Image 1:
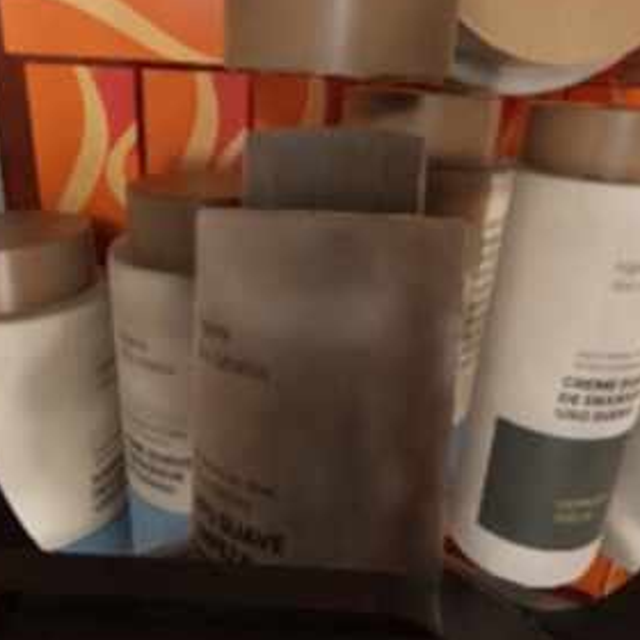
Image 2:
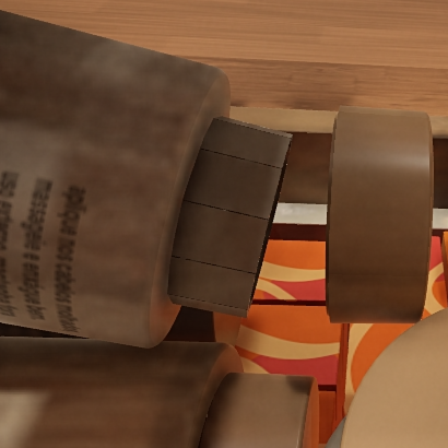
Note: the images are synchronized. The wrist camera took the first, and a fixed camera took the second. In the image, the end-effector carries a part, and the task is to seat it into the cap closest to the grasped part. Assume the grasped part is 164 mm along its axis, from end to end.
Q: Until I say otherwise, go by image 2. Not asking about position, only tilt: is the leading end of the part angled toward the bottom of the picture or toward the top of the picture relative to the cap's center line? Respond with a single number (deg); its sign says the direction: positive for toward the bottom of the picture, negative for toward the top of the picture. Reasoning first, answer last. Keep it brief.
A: Leading end at (271, 224)
30 mm back along its center line: (123, 192)
If it were straight, that would be at (124, 219)
The difference has a component of 26.8 px toward the top of the picture
At about 4.88 px/mm, that's 26.8 / 4.88 = 5.5 mm
Its tail end leans asin(5.5 / 30) = 11° that way, so its leading end points toward the bottom of the picture
Answer: 11

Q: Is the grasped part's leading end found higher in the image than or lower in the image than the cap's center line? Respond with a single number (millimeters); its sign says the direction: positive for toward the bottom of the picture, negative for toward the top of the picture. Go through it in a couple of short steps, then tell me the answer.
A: Leading end at (271, 224), cap at (333, 213)
Gap along the axis ≈ 13.0 mm
Pushed straight in, it lands at (332, 227)
Its miss has a component of 13.3 px toward the bottom of the picture
Scale that way ≈ 4.7 px/mm
Offset = 13.3 / 4.7 = 2.8 mm
Answer: 2.8

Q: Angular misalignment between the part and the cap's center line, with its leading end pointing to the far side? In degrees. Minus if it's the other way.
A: 7
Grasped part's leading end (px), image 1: (334, 140)
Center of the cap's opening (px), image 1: (335, 76)
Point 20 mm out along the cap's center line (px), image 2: (237, 209)
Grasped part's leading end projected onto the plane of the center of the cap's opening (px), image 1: (338, 76)
